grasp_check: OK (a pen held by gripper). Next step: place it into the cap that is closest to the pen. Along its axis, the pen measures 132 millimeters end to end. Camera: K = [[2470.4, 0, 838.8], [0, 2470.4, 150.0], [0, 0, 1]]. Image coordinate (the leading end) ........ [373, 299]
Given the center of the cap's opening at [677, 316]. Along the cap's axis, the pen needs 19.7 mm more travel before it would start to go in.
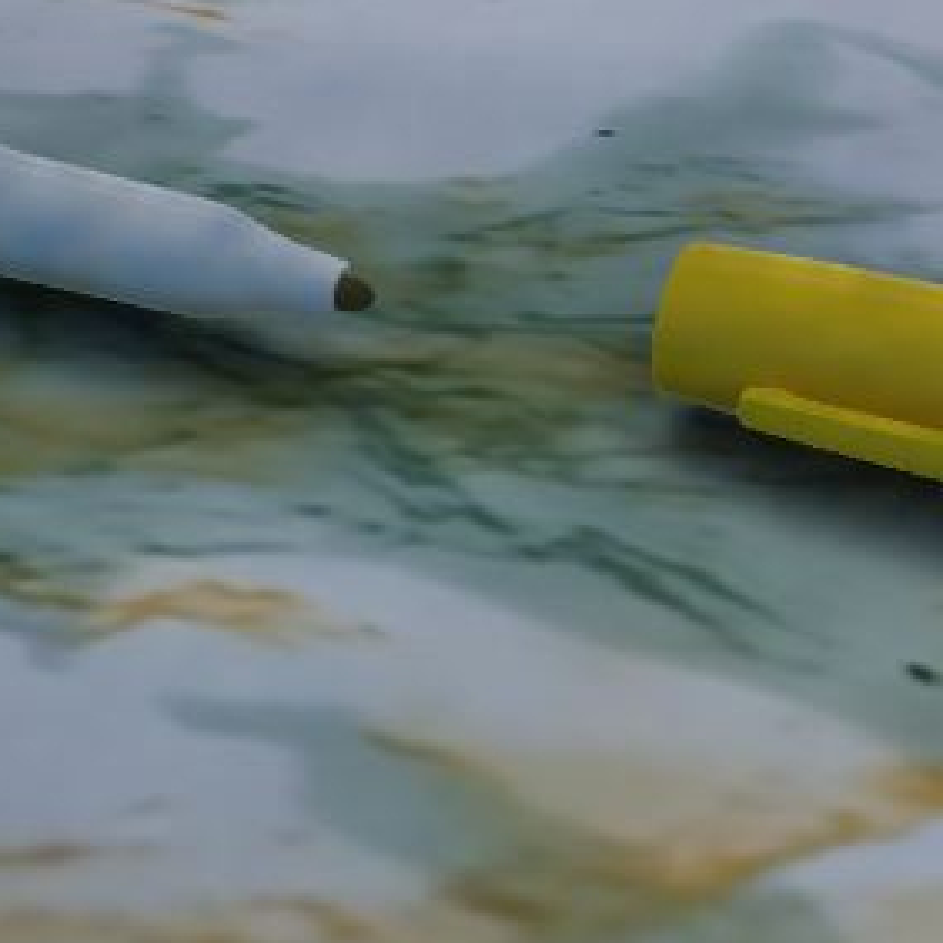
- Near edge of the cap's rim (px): [659, 312]
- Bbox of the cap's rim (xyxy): [653, 249, 699, 383]
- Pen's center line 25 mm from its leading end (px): [45, 221]
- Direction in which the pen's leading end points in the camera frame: [0.96, 0.20, -0.21]
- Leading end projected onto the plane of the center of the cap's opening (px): [647, 361]
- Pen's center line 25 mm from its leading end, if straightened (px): [44, 224]

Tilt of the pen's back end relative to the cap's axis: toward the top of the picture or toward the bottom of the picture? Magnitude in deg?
0°

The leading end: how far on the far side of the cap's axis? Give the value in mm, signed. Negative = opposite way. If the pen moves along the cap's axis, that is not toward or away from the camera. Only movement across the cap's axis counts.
-4.8

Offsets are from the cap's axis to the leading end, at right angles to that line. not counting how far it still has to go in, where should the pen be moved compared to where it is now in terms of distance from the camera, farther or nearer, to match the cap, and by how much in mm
farther, 4.8 mm

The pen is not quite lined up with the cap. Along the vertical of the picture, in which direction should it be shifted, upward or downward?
Upward

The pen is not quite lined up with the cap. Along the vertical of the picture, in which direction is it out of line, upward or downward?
Downward
